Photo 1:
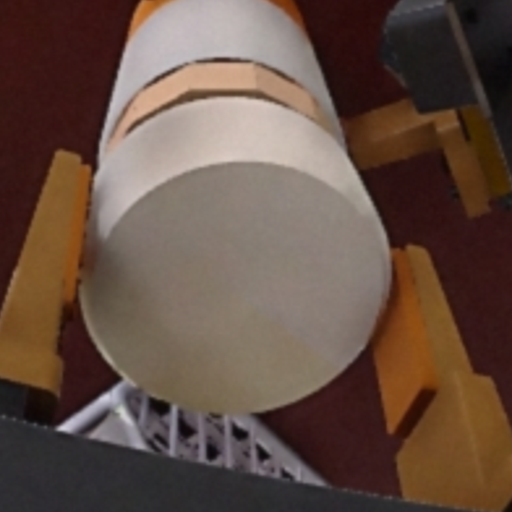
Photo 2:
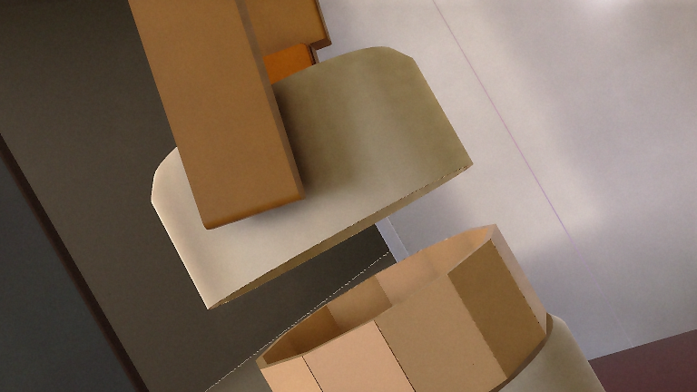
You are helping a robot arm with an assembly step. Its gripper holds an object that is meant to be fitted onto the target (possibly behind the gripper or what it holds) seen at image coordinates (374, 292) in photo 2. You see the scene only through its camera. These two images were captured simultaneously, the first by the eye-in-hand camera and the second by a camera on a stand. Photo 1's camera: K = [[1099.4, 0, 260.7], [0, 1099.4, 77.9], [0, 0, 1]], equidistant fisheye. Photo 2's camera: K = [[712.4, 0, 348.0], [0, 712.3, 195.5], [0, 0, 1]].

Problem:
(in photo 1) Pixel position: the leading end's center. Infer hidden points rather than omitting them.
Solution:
(225, 231)

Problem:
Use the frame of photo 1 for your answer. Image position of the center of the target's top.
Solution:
(224, 206)

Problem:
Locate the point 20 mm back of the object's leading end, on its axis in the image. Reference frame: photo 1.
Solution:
(236, 286)

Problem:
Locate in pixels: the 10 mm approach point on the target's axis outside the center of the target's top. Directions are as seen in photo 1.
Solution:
(225, 228)

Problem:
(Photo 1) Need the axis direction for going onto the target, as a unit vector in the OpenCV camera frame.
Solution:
[-0.05, -0.29, 0.96]

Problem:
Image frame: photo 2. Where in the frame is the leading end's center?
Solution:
(342, 237)

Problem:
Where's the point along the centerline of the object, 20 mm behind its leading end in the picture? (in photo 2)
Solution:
(288, 137)

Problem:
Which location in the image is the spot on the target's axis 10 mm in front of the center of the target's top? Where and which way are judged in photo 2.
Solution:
(345, 242)

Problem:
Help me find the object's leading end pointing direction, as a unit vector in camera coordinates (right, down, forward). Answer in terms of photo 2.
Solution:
[0.48, 0.87, -0.08]

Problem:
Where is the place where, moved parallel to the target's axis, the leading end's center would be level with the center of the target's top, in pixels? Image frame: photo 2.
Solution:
(374, 292)

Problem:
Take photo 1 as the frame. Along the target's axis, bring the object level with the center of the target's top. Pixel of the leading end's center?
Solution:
(224, 206)

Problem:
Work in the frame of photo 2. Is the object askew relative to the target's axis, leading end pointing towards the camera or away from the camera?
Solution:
towards

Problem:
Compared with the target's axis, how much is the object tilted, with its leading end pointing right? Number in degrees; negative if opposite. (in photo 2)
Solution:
-1

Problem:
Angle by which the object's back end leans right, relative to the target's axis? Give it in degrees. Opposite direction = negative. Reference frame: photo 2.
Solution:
+1

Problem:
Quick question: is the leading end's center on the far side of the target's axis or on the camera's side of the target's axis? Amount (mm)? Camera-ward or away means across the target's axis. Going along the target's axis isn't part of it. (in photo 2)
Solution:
0 mm
